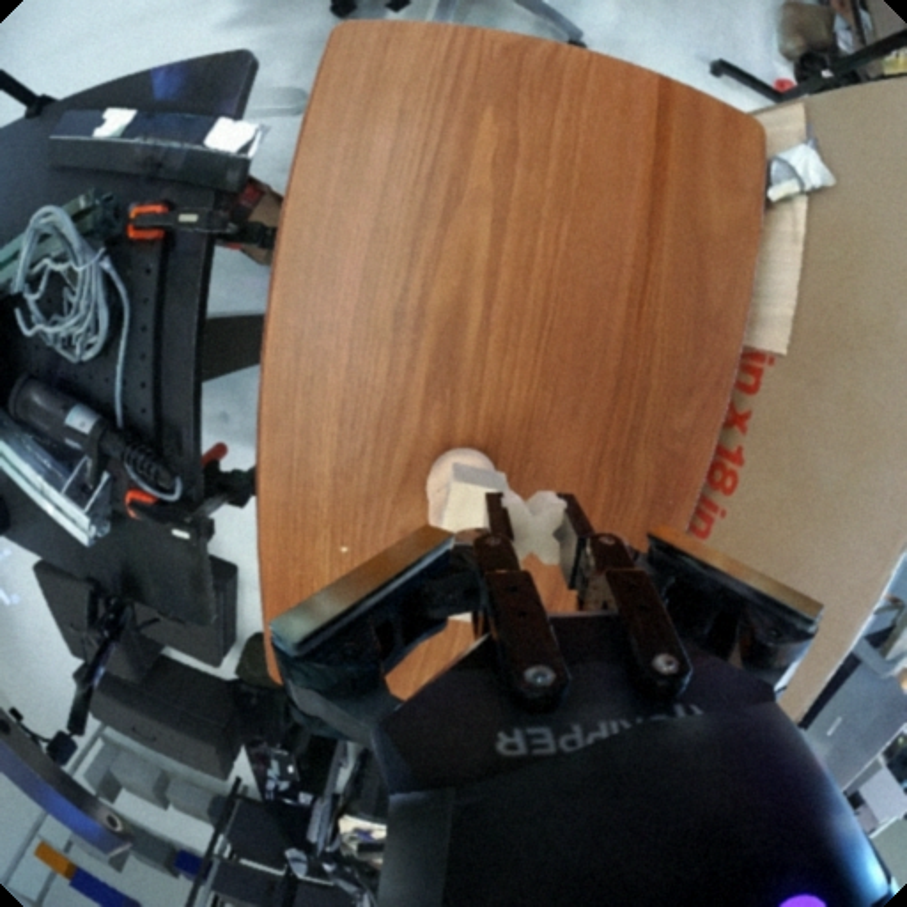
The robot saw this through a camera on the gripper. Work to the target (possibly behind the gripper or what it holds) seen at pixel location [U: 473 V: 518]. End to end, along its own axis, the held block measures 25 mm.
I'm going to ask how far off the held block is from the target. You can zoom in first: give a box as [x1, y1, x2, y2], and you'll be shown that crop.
[370, 360, 660, 650]
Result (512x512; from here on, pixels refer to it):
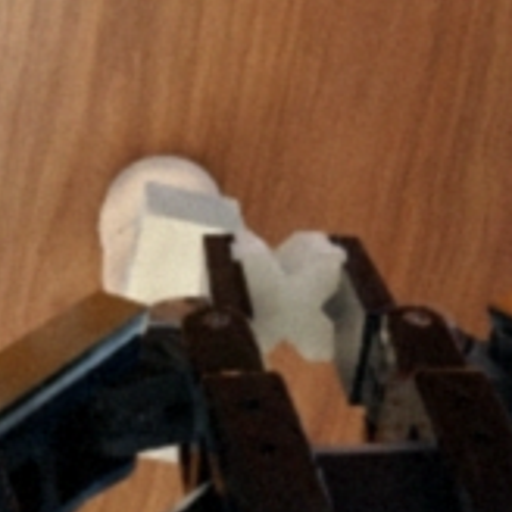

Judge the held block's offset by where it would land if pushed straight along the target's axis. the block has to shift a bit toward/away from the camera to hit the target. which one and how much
away, 11.6 mm

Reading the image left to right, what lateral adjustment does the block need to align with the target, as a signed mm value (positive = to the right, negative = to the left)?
-22.3 mm

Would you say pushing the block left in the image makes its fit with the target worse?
No

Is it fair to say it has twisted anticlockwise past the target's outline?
Yes

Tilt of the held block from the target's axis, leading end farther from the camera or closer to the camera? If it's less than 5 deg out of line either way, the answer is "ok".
Farther

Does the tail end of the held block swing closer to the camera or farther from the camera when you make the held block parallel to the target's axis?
Farther

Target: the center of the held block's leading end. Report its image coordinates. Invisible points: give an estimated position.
(270, 279)

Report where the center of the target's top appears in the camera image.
(182, 279)

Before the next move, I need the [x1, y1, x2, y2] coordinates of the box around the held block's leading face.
[217, 228, 322, 328]

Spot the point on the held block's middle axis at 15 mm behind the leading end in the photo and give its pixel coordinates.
(280, 295)

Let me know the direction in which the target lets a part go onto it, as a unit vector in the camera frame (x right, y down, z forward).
[0.02, -0.31, 0.95]

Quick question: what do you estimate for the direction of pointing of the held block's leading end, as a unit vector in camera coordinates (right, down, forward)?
[0.01, -0.09, 1.00]

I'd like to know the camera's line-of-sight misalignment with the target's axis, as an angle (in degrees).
27

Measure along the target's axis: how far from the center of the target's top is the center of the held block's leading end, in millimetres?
31.2 mm

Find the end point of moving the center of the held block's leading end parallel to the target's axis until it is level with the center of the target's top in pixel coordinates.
(255, 229)

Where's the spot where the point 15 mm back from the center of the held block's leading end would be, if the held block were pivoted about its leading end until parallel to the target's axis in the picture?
(278, 310)

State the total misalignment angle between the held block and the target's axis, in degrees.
13
